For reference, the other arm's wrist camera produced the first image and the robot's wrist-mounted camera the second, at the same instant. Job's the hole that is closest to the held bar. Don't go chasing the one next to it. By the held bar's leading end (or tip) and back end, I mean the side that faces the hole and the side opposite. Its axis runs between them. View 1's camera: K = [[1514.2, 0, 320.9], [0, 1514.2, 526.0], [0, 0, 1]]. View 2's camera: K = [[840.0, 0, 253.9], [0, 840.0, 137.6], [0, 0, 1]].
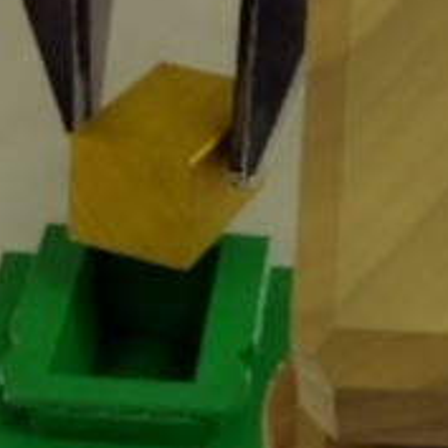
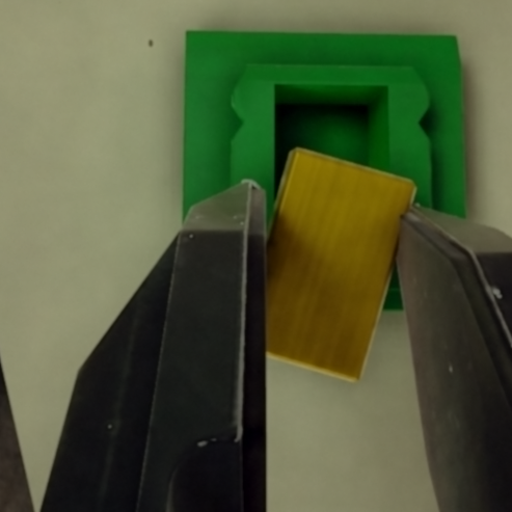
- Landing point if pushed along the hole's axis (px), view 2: (314, 251)

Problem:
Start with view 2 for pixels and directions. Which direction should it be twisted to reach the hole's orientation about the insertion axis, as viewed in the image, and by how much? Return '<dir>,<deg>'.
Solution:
counterclockwise,15.8

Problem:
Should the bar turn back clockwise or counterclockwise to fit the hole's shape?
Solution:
counterclockwise
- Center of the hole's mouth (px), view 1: (138, 307)
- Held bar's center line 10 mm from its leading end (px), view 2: (325, 261)

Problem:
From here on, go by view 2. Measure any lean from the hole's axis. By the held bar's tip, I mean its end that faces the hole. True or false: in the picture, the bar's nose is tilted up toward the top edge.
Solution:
True
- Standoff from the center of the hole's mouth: 6.1 mm

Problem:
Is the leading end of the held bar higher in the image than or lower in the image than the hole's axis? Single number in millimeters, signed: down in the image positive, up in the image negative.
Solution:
11.4

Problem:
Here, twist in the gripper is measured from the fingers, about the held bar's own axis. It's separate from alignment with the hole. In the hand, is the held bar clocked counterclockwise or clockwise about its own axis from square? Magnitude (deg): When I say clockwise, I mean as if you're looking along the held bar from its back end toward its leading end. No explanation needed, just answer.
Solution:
Clockwise, 15.5 deg
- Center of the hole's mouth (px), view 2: (332, 174)
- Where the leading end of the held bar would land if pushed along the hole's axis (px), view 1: (173, 254)
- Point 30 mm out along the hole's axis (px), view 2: (370, 149)
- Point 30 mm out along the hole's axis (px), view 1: (119, 87)
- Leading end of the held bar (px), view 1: (170, 214)
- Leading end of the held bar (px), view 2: (320, 251)
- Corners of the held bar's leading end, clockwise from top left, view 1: (65, 242), (155, 160), (266, 188), (187, 274)
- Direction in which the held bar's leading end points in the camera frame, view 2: [0.02, 0.01, 1.00]

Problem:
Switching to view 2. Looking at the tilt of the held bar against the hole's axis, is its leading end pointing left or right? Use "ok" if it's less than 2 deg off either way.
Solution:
Right

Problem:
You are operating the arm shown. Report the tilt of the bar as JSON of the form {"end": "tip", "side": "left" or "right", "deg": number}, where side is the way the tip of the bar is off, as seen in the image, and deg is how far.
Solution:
{"end": "tip", "side": "right", "deg": 4.1}
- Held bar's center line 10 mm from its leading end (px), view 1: (173, 139)
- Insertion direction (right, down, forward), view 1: [-0.02, 0.70, 0.72]

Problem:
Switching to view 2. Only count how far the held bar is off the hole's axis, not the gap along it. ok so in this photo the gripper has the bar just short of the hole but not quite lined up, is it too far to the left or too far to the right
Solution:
too far to the left

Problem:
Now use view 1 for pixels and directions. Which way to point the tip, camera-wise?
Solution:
Away from the camera.

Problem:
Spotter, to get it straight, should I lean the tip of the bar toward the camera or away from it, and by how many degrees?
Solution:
Away from the camera, 6.7°
